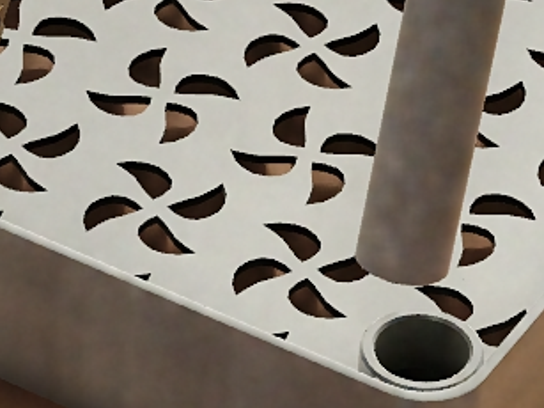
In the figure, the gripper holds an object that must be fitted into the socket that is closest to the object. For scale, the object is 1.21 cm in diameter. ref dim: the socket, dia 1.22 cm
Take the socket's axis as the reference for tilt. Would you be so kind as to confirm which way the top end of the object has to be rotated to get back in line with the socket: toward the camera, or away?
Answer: Toward

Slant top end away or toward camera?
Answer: toward

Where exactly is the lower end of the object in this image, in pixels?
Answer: [401, 264]

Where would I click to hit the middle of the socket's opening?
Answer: [422, 348]

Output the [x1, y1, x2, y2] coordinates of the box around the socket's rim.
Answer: [374, 316, 470, 380]

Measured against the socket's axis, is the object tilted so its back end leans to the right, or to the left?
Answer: right

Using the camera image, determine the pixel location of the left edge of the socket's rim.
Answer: [373, 343]

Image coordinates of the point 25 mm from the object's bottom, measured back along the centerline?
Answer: [437, 88]

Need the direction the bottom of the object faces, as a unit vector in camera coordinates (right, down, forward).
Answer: [-0.16, 0.87, 0.47]

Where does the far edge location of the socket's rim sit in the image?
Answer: [424, 316]

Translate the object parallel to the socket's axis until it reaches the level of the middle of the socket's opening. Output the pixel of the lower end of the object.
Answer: [394, 344]

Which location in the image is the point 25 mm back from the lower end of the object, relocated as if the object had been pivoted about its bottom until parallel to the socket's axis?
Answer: [414, 110]
